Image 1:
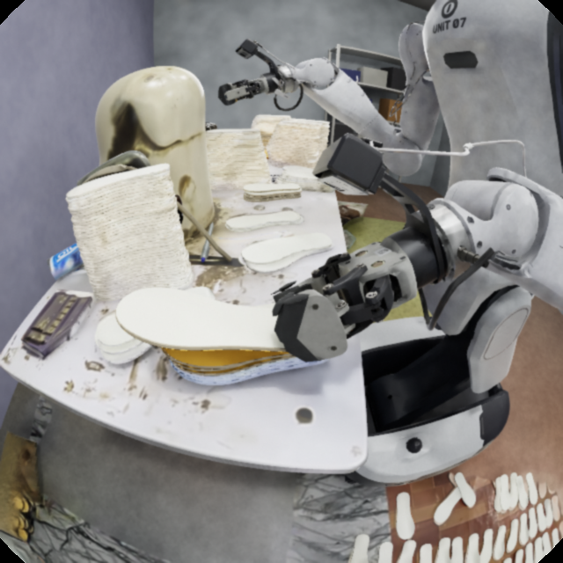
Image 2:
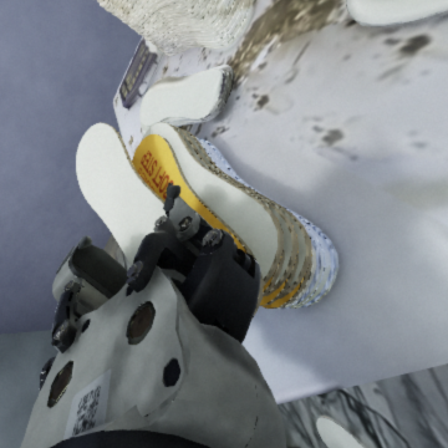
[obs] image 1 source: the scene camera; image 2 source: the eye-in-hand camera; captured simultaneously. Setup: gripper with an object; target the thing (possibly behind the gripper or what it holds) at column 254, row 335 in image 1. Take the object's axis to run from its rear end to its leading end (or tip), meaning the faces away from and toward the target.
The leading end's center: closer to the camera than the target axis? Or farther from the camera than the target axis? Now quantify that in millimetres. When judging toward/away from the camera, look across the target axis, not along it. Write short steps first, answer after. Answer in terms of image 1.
Image 1: leading end at (221, 326), target at (254, 335)
Image 2: leading end at (118, 193), target at (165, 206)
Let g be the gap along the axis, d the offset away from image 1's camera, and s the offset to the right in image 1
s ≈ -29.1 mm
In image 1 it looks 10.0 mm out along the axis: 0.62 g + 0.78 d + 0.07 s = 10.0
In image 2 it looks 43.9 mm out along the axis: 0.82 g - 0.26 d - 0.5 s = 43.9
Solving: g = 32.5 mm, d = -10.4 mm
Answer: closer, 10.4 mm
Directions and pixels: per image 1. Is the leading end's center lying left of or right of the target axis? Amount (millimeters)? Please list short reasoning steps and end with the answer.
Leading end at (221, 326), target at (254, 335)
Gap along the axis ≈ 32.3 mm
Pushed straight on, it lands at (226, 347)
Its miss has a component of 29.5 px left
Scale that way ≈ 1.02 px/mm
Offset = 29.5 / 1.02 = 28.9 mm
Answer: left, 28.9 mm
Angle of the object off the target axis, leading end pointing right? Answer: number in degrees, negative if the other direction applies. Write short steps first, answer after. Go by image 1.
Leading end at (221, 326)
10 mm back along its center line: (222, 317)
If it were straight, that would be at (219, 318)
The difference has a component of 2.9 px right
At about 1.16 px/mm, that's 2.9 / 1.16 = 2.5 mm
Its rear end leans asin(2.5 / 10) = 14° that way, so its leading end points left
Answer: -14
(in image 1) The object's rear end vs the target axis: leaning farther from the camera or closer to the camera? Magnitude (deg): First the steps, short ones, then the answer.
If it were straight, the object would be seen about 41° from end-on
It's seen about 48° from end-on
Its rear end leans 48 - 41 = 7° farther from the camera, so its leading end points closer to the camera
Answer: farther, 7 degrees
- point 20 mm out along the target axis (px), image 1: (253, 322)
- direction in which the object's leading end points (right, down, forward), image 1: [-0.24, 0.84, 0.49]
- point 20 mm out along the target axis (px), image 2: (145, 203)
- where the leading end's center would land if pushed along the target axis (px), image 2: (148, 199)
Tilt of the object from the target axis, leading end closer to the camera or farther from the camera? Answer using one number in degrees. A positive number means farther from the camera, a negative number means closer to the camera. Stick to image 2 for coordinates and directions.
+16
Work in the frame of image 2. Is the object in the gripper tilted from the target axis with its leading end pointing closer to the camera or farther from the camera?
farther
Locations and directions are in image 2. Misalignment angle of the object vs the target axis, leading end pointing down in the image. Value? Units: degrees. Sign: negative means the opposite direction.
-1
